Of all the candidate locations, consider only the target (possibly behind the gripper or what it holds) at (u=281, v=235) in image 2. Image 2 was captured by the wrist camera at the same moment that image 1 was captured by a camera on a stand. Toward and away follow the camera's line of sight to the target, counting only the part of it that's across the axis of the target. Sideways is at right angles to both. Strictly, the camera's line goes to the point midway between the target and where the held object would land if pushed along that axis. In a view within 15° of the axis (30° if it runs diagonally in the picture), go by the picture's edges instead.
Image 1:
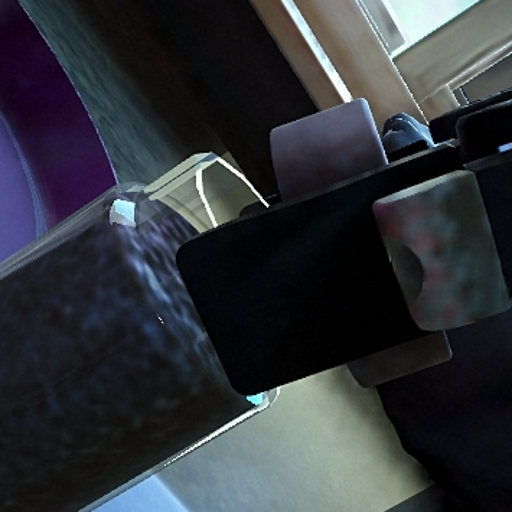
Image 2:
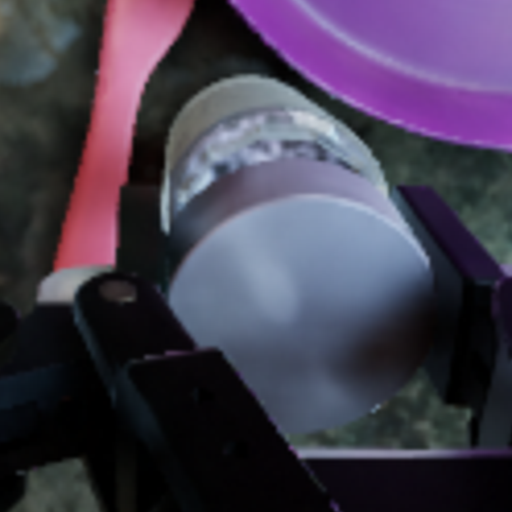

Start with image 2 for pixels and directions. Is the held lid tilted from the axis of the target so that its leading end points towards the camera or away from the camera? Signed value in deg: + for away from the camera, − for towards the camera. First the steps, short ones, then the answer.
If it were straight, the held lid would be seen about 17° from end-on
It's seen about 31° from end-on
Its rear end leans 31 - 17 = 14° away from the camera, so its leading end points towards the camera
Answer: -14
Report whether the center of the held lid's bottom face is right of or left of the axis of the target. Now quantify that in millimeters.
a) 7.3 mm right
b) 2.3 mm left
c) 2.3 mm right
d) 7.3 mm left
b
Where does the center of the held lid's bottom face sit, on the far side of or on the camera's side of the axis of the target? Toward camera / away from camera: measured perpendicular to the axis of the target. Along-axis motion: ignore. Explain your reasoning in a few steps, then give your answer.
Image 2: leading end at [282, 275], target at [281, 235]
Image 1: leading end at [321, 261], target at [270, 253]
Let g be the gap along the axis, d the offset away from image 2's camera, and s the offset to the right in image 2
s ≈ -2.3 mm
In image 2 it looks 6.3 mm out along the axis: 0.26 g + 0.97 d + 0.03 s = 6.3
In image 1 it looks 6.1 mm out along the axis: 0.96 g + 0.12 d + 0.24 s = 6.1
Solving: g = 6.3 mm, d = 4.9 mm
Answer: far side
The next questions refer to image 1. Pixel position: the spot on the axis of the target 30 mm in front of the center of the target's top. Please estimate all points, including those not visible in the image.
[430, 151]
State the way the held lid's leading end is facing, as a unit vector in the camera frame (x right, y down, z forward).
[-0.95, 0.32, 0.05]
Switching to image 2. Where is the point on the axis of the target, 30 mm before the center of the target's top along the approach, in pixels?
[303, 285]
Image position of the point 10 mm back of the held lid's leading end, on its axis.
[293, 306]
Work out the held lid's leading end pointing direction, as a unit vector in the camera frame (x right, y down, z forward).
[0.01, -0.40, 0.92]
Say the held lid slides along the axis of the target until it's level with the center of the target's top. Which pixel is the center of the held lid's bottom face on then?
[278, 265]
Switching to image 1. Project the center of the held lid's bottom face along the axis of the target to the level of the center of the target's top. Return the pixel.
[289, 282]
